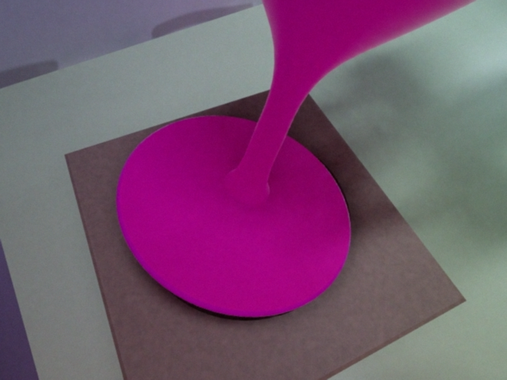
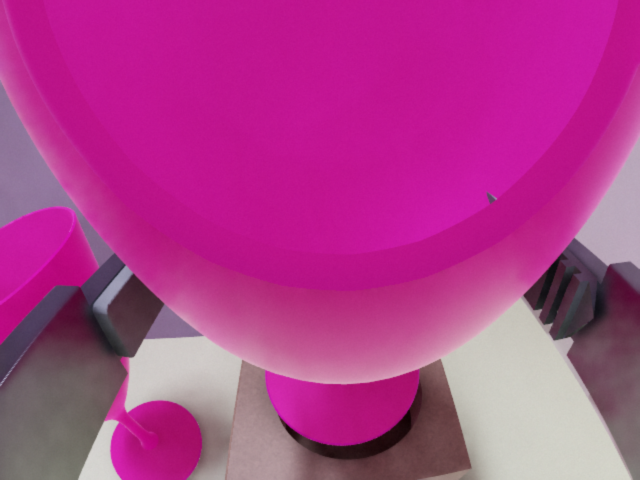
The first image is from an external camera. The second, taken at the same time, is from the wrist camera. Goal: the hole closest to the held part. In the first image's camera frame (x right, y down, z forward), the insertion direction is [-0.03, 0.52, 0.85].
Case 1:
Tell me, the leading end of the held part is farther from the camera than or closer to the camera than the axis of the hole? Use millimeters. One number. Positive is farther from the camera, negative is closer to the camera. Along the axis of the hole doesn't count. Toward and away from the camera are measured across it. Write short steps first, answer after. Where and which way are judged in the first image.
The first image: bottom at [241, 200], hole at [246, 211]
The second image: bottom at [342, 369], hole at [348, 390]
Let g be the gap along the axis, d the offset away from the first image's camera, and s the offset to the right in the first image
s ≈ -1.8 mm
In the first image it looks 3.7 mm out along the axis: 0.47 g + 0.88 d + 0.01 s = 3.7
In the second image it looks 10.5 mm out along the axis: 0.49 g - 0.32 d - 0.81 s = 10.5
Solving: g = 15.7 mm, d = -4.2 mm
=> -4.2
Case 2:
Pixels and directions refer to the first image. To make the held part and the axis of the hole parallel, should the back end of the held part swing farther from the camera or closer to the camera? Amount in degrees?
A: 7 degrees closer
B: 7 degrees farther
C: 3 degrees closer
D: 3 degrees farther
A
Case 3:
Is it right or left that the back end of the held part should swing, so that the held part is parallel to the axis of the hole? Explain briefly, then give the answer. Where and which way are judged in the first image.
Bottom at [241, 200]
50 mm back along its center line: [297, 70]
If it were straight, that would be at [242, 79]
The difference has a component of 56.1 px right
At about 4.67 px/mm, that's 56.1 / 4.67 = 12.0 mm
Its back end leans asin(12.0 / 50) = 14° that way, so its bottom points left
=> Left
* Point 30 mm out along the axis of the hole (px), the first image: [248, 164]
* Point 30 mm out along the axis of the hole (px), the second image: [348, 358]
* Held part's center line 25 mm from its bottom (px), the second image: [342, 352]
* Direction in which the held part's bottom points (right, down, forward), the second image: [0.06, 0.65, 0.76]
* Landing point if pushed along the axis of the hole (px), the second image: [342, 385]
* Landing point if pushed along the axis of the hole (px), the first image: [240, 222]
